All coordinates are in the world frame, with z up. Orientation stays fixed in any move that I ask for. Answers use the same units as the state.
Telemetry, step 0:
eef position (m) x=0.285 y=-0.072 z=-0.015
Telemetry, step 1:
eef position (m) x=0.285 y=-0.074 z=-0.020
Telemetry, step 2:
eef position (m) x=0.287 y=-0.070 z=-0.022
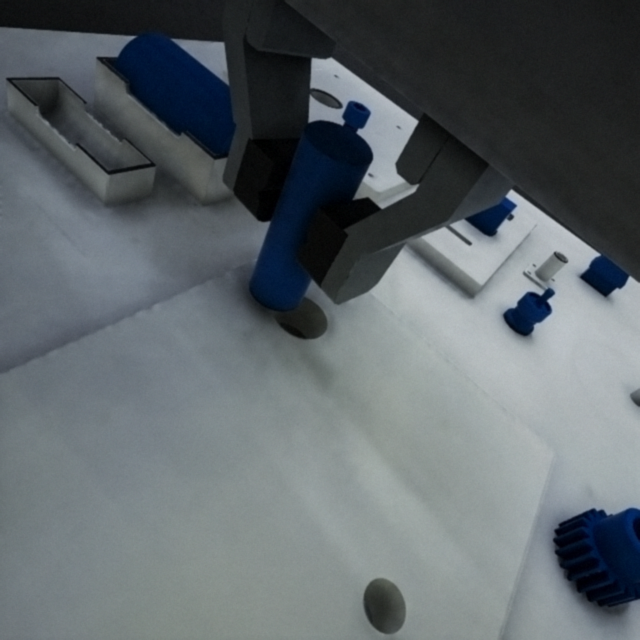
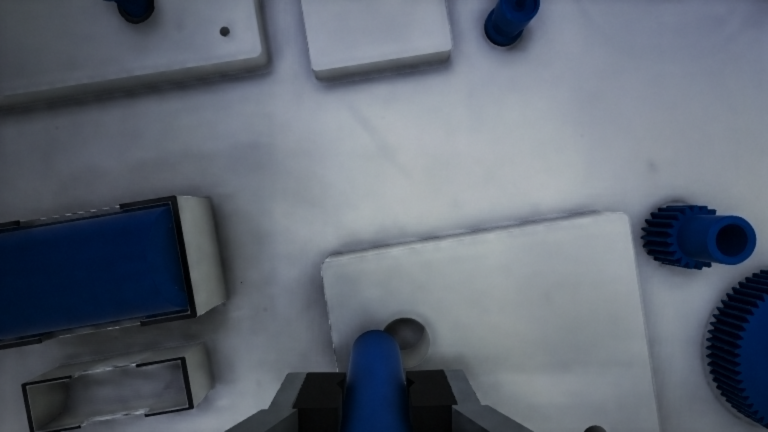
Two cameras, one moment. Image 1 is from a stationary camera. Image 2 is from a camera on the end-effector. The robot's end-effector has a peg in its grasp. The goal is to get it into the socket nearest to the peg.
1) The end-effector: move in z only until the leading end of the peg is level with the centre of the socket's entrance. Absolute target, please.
x=0.287 y=-0.070 z=-0.023

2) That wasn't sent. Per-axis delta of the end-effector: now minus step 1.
x=0.002 y=0.004 z=-0.002
